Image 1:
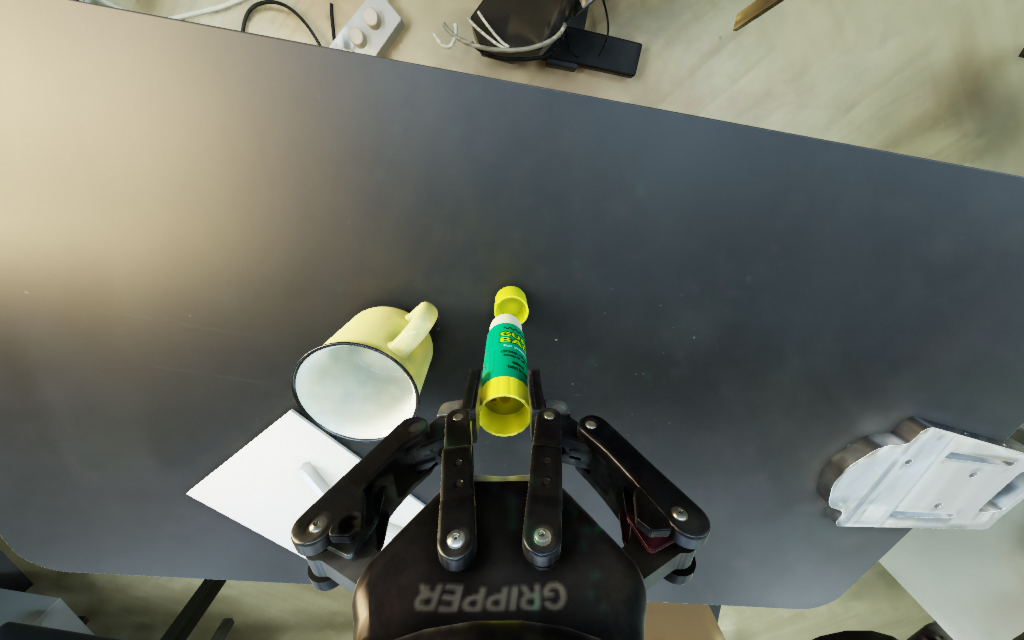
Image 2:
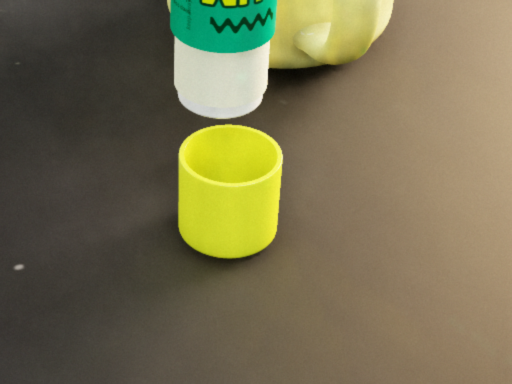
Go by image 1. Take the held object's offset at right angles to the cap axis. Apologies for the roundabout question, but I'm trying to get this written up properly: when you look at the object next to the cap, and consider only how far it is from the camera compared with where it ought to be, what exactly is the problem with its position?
It's too far from the camera
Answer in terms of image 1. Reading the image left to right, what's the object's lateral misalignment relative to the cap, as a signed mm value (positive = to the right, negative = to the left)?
-5 mm
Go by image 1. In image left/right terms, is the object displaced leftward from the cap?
Yes
